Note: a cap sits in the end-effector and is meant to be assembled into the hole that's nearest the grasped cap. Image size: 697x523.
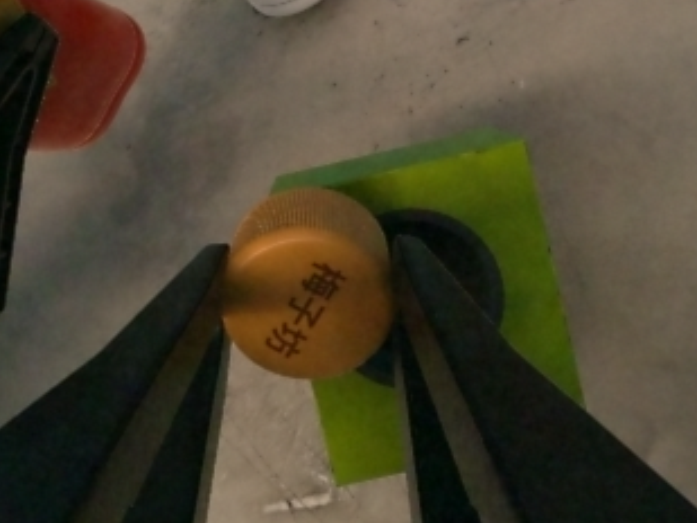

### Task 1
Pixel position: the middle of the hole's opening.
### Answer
(412, 299)
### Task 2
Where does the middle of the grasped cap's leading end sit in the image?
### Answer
(309, 257)
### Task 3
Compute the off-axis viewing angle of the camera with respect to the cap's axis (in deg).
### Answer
33°
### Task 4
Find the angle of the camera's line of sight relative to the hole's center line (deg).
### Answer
26°
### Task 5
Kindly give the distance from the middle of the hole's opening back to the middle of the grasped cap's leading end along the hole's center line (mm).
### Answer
8 mm
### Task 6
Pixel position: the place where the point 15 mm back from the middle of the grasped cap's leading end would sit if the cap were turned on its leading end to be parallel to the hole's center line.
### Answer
(307, 291)
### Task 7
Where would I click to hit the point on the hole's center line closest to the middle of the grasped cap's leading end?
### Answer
(419, 317)
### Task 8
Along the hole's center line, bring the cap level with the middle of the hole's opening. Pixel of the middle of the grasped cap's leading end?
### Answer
(310, 244)
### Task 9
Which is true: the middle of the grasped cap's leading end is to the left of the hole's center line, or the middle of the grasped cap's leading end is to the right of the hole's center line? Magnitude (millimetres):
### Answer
left, 19 mm
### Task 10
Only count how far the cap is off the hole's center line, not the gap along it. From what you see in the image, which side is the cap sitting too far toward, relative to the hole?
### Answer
The left
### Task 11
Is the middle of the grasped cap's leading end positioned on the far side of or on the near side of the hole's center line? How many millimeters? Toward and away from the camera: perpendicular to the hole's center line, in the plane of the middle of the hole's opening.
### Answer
near side, 15 mm
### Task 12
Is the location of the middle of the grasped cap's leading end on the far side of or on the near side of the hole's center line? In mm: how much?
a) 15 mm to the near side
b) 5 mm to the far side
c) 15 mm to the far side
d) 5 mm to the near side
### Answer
a
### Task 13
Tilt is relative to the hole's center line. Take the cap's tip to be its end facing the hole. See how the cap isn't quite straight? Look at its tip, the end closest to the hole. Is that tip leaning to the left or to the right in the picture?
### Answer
Right
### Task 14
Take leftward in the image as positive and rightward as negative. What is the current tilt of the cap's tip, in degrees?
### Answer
-3°
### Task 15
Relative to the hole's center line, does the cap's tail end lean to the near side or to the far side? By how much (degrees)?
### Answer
far side, 13°
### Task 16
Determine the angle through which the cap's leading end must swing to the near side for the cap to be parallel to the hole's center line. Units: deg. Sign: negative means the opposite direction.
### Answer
-13
